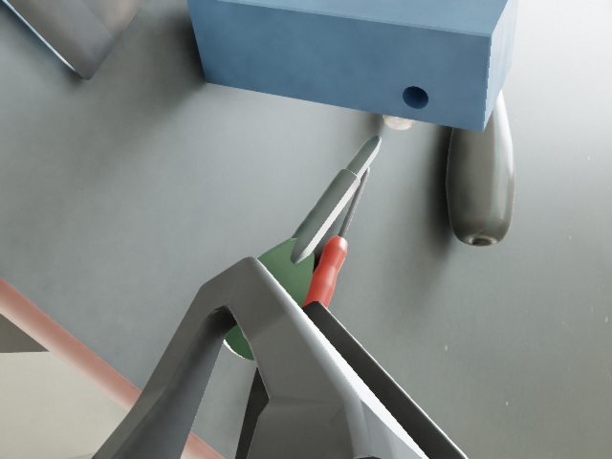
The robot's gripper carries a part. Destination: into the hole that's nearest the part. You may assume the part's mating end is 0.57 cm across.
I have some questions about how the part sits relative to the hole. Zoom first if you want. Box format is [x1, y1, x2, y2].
[280, 40, 470, 230]
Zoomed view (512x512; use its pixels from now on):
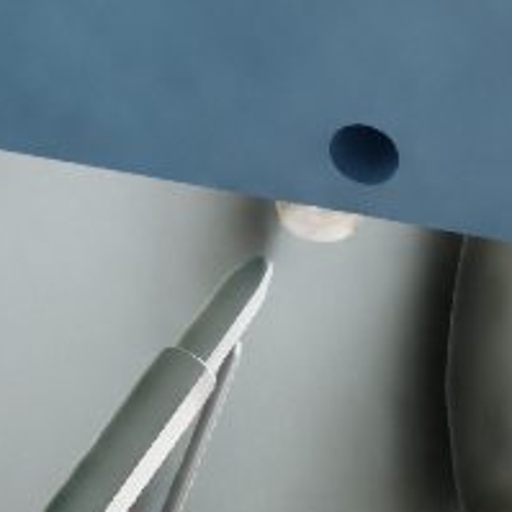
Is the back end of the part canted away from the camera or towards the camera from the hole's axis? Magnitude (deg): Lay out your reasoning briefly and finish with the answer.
Leading end at (264, 261)
20 mm back along its center line: (140, 431)
If it were straight, that would be at (181, 409)
The difference has a component of 49.6 px away from the camera
At about 7.81 px/mm, that's 49.6 / 7.81 = 6.4 mm
Its back end leans asin(6.4 / 20) = 19° that way, so its leading end points towards the camera
=> away, 19 deg
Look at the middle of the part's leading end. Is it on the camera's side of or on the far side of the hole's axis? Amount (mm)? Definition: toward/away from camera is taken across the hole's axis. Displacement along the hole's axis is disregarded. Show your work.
Leading end at (264, 261), hole at (364, 154)
Gap along the axis ≈ 11.3 mm
Pushed straight in, it lands at (306, 186)
Its miss has a component of 54.7 px away from the camera
Scale that way ≈ 8.57 px/mm
Offset = 54.7 / 8.57 = 6.4 mm
=> far side, 6.4 mm
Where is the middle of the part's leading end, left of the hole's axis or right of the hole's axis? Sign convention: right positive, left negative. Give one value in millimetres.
-3.2
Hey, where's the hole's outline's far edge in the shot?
(350, 179)
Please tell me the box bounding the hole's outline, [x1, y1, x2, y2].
[329, 124, 398, 184]
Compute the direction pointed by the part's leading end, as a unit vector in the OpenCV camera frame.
[0.56, -0.77, 0.31]
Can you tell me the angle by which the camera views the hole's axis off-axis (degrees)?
40 deg
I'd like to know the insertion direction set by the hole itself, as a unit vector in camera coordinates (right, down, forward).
[0.40, -0.69, 0.61]
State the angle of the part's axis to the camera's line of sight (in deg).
63 deg
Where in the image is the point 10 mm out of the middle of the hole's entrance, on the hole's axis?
(327, 221)
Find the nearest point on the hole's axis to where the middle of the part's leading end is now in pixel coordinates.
(323, 230)
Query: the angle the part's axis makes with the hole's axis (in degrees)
20 deg
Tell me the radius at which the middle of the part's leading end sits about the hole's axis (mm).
7.1 mm
